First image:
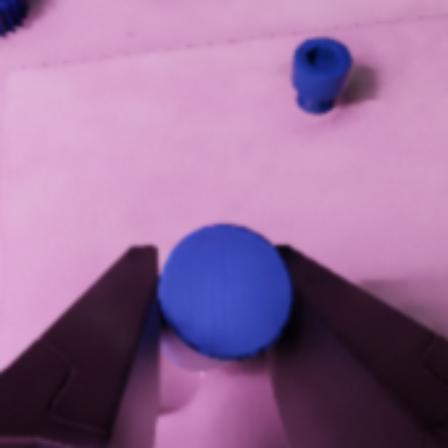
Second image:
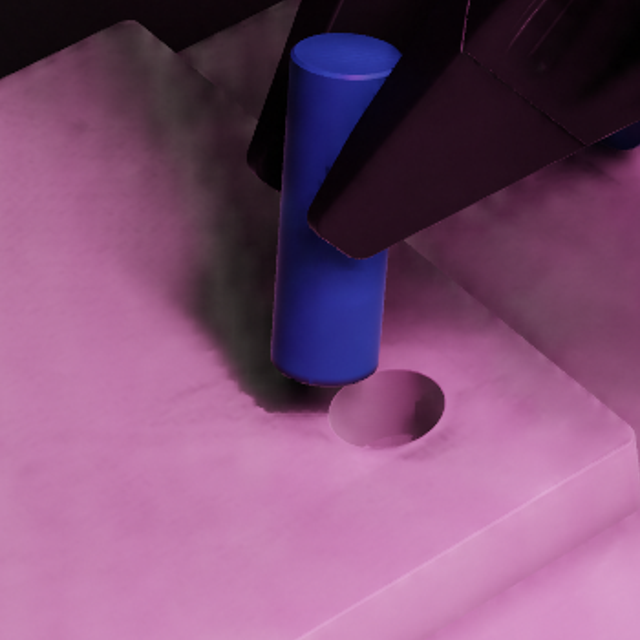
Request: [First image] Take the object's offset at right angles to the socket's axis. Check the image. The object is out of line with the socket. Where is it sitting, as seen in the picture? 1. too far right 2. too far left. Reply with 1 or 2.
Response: 1
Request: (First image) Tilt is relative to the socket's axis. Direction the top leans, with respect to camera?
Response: Toward the camera.
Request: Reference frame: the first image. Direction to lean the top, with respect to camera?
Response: Away from the camera.
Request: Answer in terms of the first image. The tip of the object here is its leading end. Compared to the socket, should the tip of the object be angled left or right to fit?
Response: Right.
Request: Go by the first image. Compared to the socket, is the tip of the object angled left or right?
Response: Left.
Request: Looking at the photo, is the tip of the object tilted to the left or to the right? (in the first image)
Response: To the left.
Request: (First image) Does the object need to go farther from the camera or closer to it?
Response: Closer to the camera, by 4.4 mm.
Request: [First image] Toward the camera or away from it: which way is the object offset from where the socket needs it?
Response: Away
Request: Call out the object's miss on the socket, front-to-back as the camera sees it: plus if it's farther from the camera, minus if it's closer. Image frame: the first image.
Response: +4.4 mm
